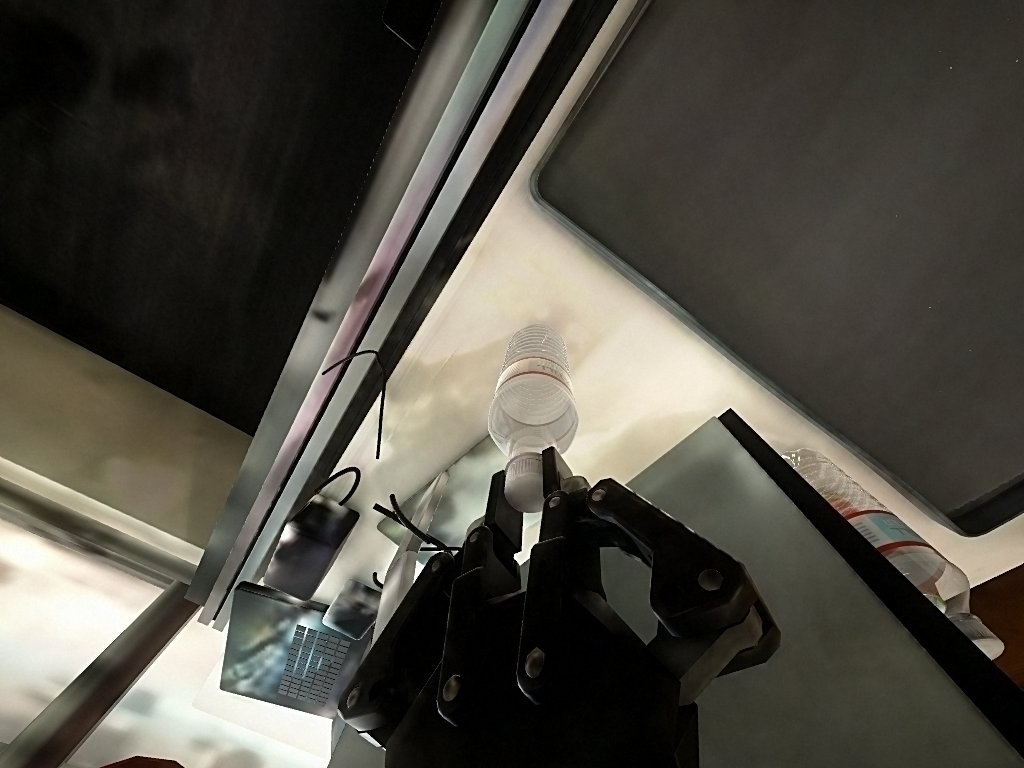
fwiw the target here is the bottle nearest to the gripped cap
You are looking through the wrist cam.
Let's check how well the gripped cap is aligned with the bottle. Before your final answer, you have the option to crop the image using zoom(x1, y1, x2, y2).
zoom(490, 410, 590, 510)
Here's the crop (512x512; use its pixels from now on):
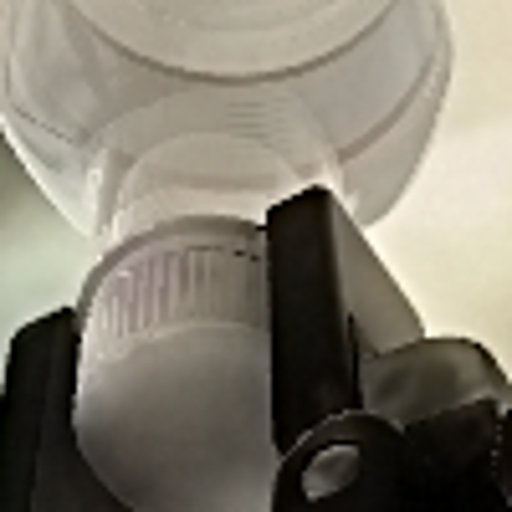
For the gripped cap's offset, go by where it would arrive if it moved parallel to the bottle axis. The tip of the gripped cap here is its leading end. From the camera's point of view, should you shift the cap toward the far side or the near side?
The far side
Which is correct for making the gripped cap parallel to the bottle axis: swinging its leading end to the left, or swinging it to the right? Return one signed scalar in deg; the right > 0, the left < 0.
1
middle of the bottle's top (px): [208, 286]
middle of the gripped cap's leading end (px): [208, 321]
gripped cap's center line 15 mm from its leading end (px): [207, 423]
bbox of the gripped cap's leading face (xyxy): [75, 211, 342, 424]
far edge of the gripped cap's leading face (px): [203, 424]
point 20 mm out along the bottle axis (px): [201, 414]
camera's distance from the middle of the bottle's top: 20.5 cm
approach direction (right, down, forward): [0.08, -0.42, 0.90]
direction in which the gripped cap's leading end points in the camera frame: [0.05, -0.43, 0.90]
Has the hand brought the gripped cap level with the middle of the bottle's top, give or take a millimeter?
no
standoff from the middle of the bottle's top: 10.4 mm
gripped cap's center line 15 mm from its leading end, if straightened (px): [203, 423]
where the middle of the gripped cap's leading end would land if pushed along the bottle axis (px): [211, 258]
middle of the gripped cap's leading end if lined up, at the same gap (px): [204, 349]
